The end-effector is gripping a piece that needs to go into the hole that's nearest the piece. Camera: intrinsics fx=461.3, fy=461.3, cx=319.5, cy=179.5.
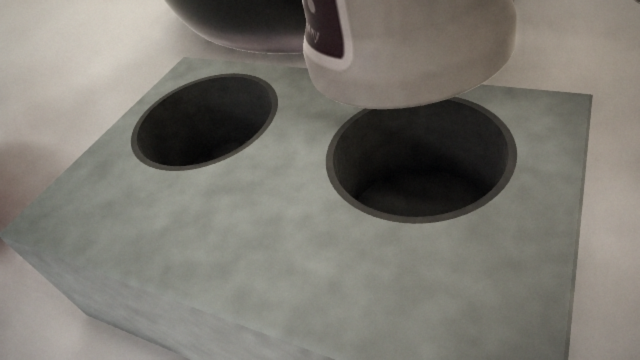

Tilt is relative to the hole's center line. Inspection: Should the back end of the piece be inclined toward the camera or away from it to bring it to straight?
The back end should be inclined 5° toward the camera.

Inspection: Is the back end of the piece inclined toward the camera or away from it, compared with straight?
The back end is inclined 5° away from the camera.

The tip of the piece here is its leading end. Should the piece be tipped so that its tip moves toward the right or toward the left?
Its tip should move toward the left.

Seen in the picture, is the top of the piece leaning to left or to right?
left

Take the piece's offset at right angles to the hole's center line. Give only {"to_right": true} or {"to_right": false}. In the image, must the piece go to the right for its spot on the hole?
{"to_right": true}

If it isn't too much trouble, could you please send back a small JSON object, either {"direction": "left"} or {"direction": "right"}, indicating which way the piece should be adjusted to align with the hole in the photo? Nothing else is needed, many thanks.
{"direction": "right"}
